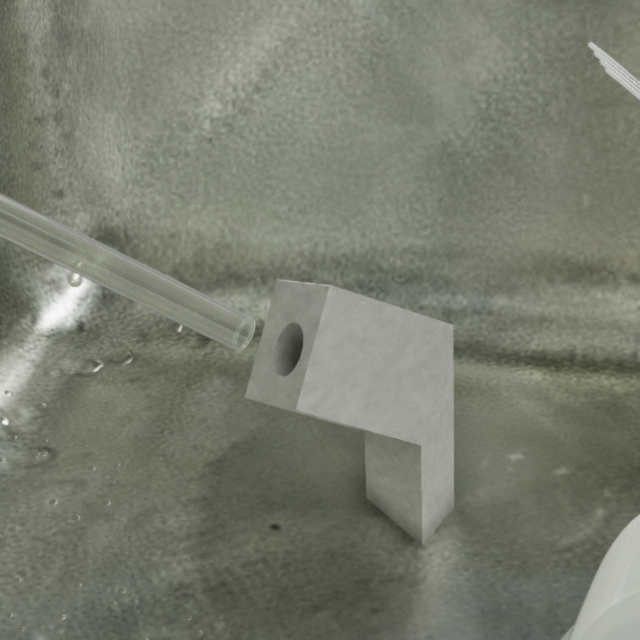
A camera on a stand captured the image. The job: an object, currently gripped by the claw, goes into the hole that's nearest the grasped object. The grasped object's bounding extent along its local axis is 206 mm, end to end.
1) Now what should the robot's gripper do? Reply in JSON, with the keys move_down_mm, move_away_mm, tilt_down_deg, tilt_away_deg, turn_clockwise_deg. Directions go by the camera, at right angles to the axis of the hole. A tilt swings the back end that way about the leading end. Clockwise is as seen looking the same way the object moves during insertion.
{"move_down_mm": 0.4, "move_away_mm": 5.0, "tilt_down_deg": 8, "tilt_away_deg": -3, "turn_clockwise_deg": 0}

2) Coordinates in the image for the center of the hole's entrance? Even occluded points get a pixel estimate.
[288, 349]

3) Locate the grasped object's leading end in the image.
[245, 334]

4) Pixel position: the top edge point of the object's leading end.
[253, 317]

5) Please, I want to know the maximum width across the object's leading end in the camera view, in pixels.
37

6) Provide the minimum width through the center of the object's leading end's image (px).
15

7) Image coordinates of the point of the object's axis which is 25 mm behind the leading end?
[168, 297]

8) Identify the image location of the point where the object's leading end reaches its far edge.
[237, 332]

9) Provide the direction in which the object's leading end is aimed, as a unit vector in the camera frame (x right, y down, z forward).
[0.80, 0.40, 0.44]

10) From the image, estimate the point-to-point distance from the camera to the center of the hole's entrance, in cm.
53.0 cm

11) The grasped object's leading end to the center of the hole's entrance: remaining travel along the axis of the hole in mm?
16.8 mm

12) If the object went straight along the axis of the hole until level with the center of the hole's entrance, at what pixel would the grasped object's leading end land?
[297, 350]
